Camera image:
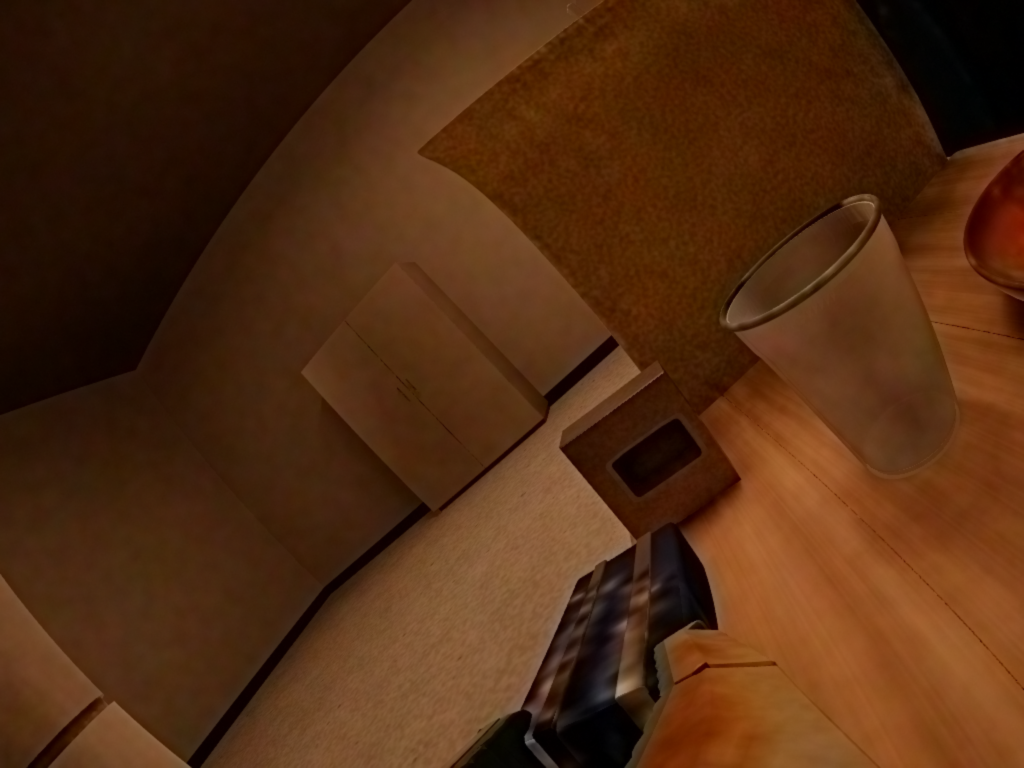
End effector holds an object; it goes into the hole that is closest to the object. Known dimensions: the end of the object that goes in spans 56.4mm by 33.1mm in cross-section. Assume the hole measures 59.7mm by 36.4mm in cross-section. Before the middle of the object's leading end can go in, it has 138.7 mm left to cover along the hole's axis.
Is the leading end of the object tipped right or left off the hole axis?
Right
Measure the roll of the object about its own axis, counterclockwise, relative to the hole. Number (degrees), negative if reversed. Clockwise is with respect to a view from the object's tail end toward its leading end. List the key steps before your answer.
Across its leading end, its midline runs from [593, 602] to [688, 543]
Matched to the hole, that would run from [594, 603] to [687, 542]
So it's rolled about 1° clockwise
So: -1
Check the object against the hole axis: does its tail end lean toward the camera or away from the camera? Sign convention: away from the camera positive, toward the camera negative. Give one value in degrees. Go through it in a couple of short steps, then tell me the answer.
If it were straight, the object would be seen about 35° from end-on
It's seen about 20° from end-on
Its tail end leans 35 - 20 = 15° toward the camera, so its leading end points away from the camera
So: -15
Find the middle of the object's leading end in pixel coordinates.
[640, 574]
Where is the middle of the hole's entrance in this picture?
[656, 458]
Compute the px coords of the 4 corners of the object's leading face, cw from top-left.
[575, 577], [670, 517], [705, 569], [611, 626]
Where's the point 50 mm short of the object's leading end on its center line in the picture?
[636, 616]
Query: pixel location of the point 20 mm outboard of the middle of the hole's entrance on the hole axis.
[659, 469]
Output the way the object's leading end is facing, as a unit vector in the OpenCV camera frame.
[0.26, 0.02, 0.97]
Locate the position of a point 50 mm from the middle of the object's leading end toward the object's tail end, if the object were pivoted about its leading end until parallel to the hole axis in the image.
[646, 643]
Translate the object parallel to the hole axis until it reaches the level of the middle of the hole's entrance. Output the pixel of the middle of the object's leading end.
[628, 463]
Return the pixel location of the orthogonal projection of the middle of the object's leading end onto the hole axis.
[683, 567]
